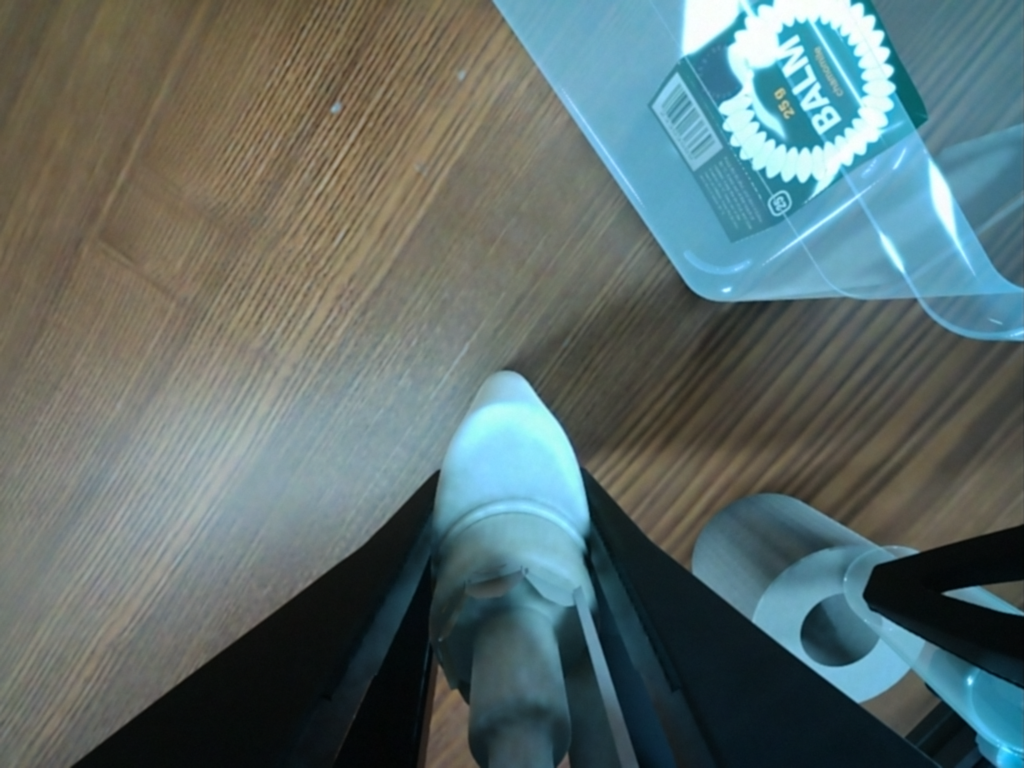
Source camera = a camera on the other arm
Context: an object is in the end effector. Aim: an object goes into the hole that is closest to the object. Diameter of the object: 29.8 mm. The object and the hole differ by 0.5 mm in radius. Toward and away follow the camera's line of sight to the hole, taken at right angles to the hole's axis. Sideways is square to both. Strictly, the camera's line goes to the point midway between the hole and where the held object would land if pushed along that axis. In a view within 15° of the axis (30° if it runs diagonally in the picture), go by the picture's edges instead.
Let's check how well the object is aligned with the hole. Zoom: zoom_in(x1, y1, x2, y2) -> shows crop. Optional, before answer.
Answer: zoom_in(720, 390, 1020, 690)
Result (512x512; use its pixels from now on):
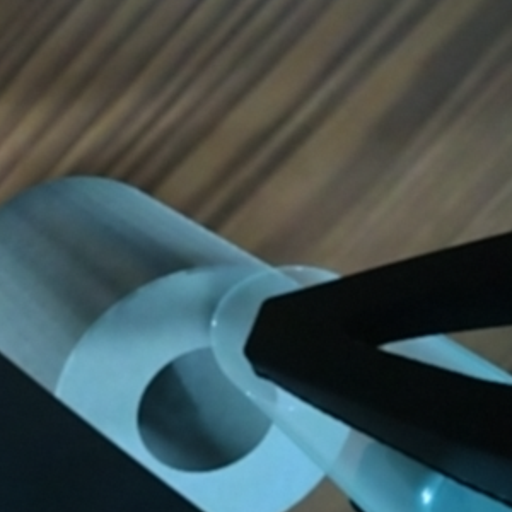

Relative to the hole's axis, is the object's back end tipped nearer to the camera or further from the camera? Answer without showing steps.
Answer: Nearer
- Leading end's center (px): [297, 338]
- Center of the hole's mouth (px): [206, 410]
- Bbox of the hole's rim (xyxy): [136, 346, 277, 473]
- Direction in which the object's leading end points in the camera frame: [0.20, -0.08, 0.98]
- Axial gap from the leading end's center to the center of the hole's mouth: 8.6 mm
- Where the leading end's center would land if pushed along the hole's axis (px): [254, 310]
